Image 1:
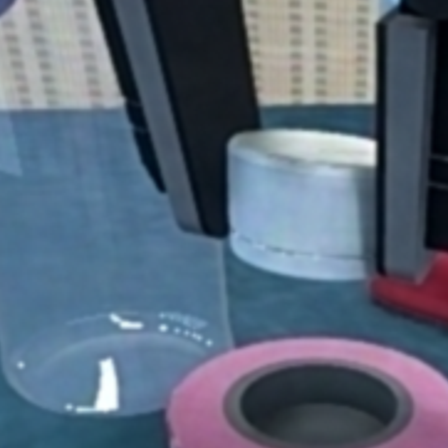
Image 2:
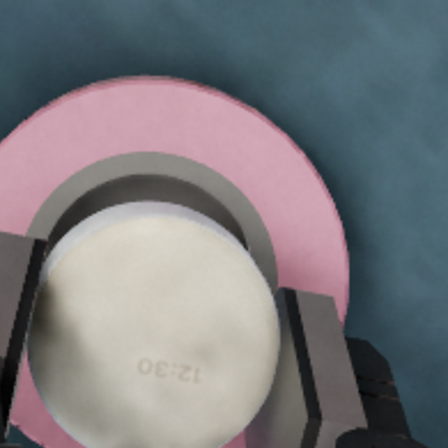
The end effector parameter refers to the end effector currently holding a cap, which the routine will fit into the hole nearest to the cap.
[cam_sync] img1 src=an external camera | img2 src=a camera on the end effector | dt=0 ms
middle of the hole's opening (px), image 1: (319, 400)
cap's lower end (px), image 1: (319, 251)
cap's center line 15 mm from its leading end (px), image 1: (324, 163)
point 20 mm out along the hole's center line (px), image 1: (319, 311)
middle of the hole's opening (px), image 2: (147, 281)
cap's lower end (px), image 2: (147, 317)
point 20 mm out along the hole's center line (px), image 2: (148, 305)
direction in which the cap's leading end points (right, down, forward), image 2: [0.01, -0.05, 1.00]
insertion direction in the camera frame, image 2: [0.05, -0.08, 1.00]
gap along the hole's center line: 31.4 mm
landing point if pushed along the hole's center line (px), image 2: (146, 277)
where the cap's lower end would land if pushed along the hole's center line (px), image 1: (319, 399)

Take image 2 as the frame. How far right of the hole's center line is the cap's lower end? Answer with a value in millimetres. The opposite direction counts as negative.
-0.1

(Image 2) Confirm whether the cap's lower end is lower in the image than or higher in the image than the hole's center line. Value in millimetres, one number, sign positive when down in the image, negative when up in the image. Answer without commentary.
-0.5

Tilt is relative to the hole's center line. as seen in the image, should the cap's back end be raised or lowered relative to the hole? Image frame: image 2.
it should be lowered.

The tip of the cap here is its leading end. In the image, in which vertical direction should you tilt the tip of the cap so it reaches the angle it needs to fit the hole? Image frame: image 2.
Up

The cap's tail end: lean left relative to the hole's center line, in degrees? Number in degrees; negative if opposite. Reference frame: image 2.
-2

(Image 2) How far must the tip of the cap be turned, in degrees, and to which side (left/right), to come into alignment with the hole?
2 degrees, right
